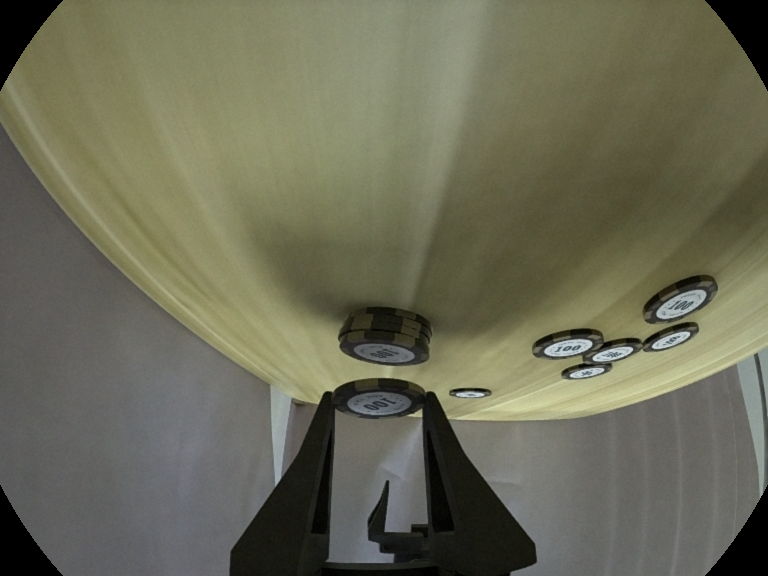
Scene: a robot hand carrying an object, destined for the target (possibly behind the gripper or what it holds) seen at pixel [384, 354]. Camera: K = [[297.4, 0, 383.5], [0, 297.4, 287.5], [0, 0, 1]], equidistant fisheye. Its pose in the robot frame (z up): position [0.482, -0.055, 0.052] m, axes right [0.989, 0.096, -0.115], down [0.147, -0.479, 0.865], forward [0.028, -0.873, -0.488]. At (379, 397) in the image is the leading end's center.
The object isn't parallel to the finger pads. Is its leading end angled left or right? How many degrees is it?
Can't tell exactly from this view: probably between 4° left and 27° right. I'd look again from closer, or from another side.

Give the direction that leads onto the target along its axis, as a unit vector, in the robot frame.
[0.00, 0.00, -1.00]

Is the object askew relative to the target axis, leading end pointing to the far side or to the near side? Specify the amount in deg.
Far side, 15°

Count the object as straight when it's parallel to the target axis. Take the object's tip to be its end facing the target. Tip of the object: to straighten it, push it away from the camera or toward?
Toward

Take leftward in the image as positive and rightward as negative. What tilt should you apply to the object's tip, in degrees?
-7°

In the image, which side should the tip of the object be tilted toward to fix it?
Right

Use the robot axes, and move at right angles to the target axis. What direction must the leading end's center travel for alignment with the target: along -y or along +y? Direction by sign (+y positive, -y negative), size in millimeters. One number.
2
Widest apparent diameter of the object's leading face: 94 px
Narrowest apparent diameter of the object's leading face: 36 px
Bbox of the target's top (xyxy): [339, 338, 429, 366]
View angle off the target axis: 73°
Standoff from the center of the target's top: 19 mm
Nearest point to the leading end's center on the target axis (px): (378, 397)
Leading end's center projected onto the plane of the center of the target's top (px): (384, 355)
